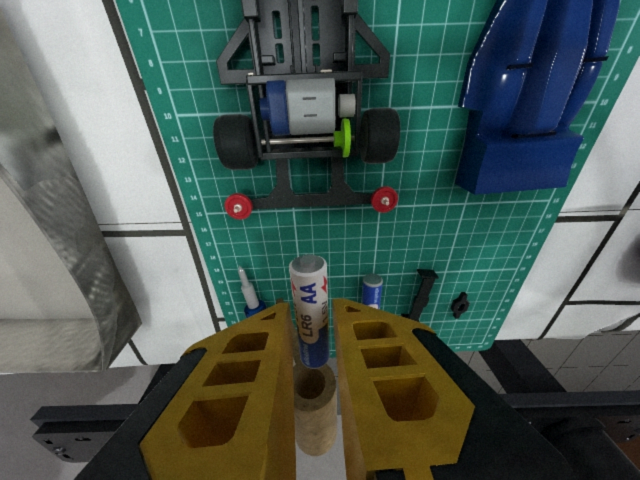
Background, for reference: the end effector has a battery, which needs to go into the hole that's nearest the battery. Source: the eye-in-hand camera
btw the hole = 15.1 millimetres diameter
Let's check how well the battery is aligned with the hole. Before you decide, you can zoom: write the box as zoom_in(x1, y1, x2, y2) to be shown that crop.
zoom_in(270, 260, 450, 440)
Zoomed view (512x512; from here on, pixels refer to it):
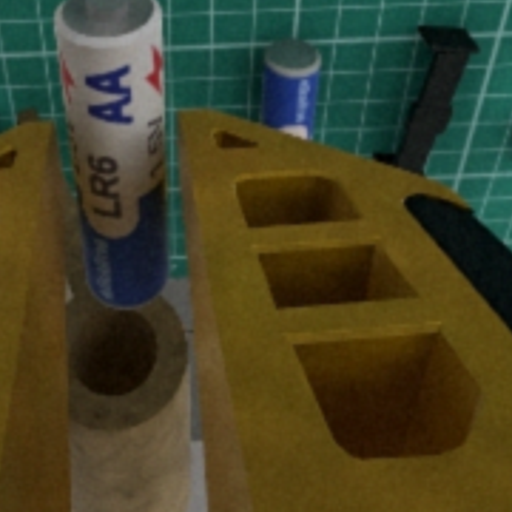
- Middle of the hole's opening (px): [114, 349]
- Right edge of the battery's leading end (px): [169, 268]
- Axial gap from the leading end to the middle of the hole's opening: 23.3 mm
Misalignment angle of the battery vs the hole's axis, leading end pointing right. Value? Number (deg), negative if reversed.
-1
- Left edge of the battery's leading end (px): [86, 280]
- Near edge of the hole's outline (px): [118, 395]
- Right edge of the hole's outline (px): [157, 342]
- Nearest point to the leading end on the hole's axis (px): [104, 264]
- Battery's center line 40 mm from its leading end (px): [112, 70]
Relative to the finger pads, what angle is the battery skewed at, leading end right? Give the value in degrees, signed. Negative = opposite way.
0
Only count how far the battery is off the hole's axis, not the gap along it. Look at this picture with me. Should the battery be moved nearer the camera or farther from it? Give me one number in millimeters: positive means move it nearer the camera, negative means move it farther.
-2.1 mm
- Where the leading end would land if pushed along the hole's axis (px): [135, 358]
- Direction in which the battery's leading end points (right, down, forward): [0.04, 0.87, 0.48]
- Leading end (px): [128, 274]
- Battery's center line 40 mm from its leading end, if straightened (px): [109, 74]
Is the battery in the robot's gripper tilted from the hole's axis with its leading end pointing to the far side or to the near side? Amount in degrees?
Near side, 1°
